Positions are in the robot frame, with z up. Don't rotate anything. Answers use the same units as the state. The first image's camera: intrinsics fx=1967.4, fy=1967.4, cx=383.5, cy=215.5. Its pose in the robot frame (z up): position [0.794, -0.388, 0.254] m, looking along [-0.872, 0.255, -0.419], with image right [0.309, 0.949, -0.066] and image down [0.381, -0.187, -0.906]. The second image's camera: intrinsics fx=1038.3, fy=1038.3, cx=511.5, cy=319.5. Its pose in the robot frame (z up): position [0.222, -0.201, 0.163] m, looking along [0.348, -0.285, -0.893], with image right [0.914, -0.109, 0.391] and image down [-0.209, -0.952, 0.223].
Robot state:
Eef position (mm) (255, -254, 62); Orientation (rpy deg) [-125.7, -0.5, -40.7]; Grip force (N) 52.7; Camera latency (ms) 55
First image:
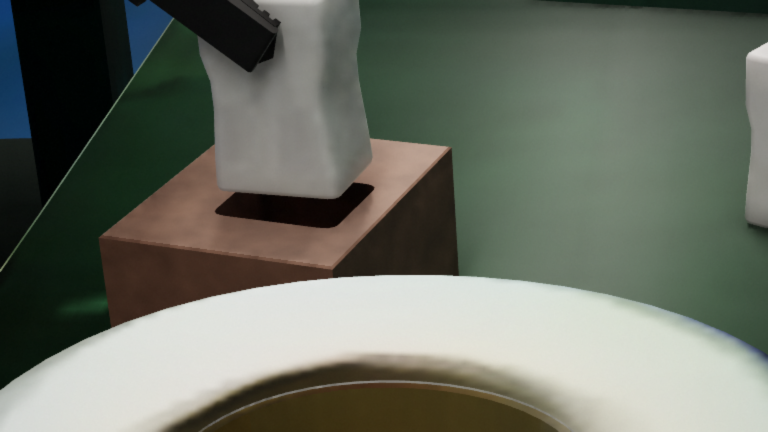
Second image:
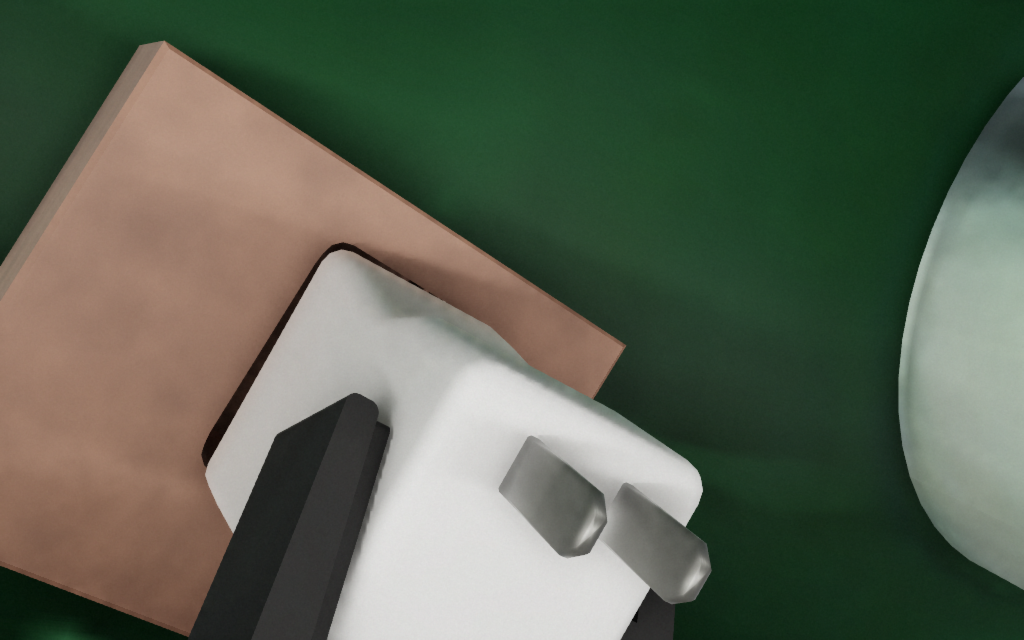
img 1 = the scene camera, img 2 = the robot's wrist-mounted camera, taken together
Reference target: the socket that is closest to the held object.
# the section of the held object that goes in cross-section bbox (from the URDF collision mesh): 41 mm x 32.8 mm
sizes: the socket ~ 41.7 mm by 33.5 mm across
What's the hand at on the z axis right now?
62
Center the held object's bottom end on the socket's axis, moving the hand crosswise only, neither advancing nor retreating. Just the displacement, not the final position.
(1, -1, 0)
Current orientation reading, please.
[-125.7, -0.5, -40.7]
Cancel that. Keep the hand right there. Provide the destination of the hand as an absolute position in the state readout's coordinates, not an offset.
(255, -254, 62)
